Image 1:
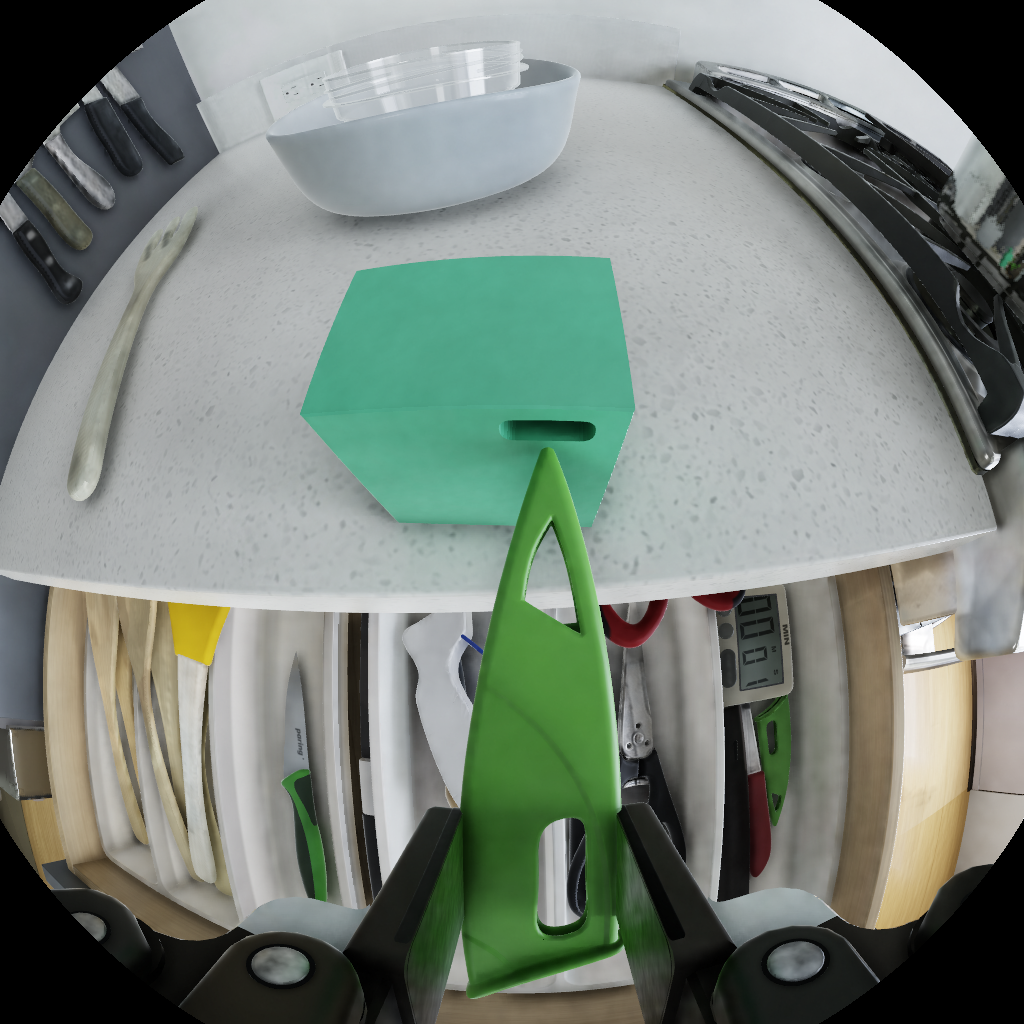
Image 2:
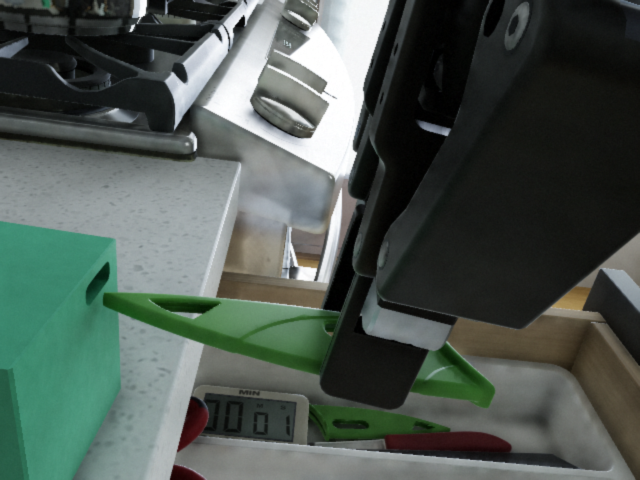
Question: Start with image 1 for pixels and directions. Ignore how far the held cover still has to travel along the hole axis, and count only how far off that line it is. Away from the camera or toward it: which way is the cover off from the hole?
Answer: away

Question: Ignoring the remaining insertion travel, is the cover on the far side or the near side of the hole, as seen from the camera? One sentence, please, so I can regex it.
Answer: It is on the far side.

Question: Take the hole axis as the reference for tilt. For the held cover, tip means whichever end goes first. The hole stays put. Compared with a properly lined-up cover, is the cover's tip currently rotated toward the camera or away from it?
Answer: The tip is rotated 3° toward the camera.

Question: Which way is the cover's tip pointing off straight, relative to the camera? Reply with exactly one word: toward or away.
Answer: toward

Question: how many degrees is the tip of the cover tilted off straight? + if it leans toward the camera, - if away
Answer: +3°
